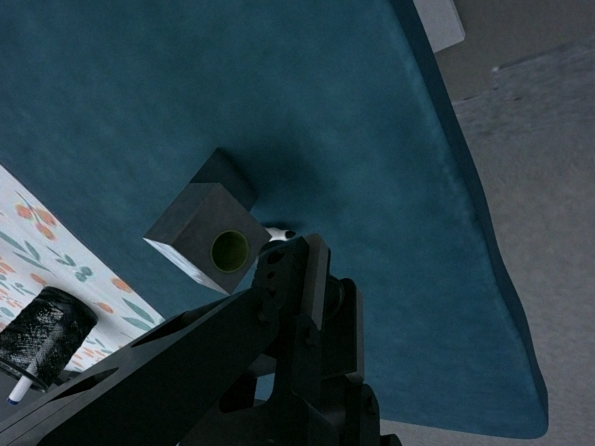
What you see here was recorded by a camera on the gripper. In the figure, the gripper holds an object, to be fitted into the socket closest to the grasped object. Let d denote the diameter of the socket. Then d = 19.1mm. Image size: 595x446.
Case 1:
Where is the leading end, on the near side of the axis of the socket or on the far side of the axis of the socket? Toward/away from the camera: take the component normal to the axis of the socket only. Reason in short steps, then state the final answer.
Leading end at (275, 259), socket at (230, 251)
Gap along the axis ≈ 39.4 mm
Pushed straight in, it lands at (227, 248)
Its miss has a component of 3.2 px to the near side
Scale that way ≈ 1.83 px/mm
Offset = 3.2 / 1.83 = 1.7 mm
Answer: near side
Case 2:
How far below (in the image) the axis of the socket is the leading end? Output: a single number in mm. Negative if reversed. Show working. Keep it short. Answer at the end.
Leading end at (275, 259), socket at (230, 251)
Gap along the axis ≈ 39.4 mm
Pushed straight in, it lands at (227, 248)
Its miss has a component of 2.0 px toward the top of the picture
Scale that way ≈ 2.1 px/mm
Offset = 2.0 / 2.1 = 1.0 mm
Answer: -1.0
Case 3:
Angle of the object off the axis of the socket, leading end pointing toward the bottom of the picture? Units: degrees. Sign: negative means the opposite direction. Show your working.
Leading end at (275, 259)
10 mm back along its center line: (285, 268)
If it were straight, that would be at (290, 263)
The difference has a component of 5.8 px toward the bottom of the picture
At about 2.61 px/mm, that's 5.8 / 2.61 = 2.2 mm
Its back end leans asin(2.2 / 10) = 13° that way, so its leading end points toward the top of the picture
Answer: -13
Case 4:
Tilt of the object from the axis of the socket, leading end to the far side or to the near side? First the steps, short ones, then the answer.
Leading end at (275, 259)
10 mm back along its center line: (285, 268)
If it were straight, that would be at (290, 263)
The difference has a component of 2.6 px to the near side
At about 2.04 px/mm, that's 2.6 / 2.04 = 1.3 mm
Its back end leans asin(1.3 / 10) = 7° that way, so its leading end points to the far side
Answer: far side
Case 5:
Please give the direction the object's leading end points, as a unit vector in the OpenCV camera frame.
[-0.45, -0.25, 0.86]
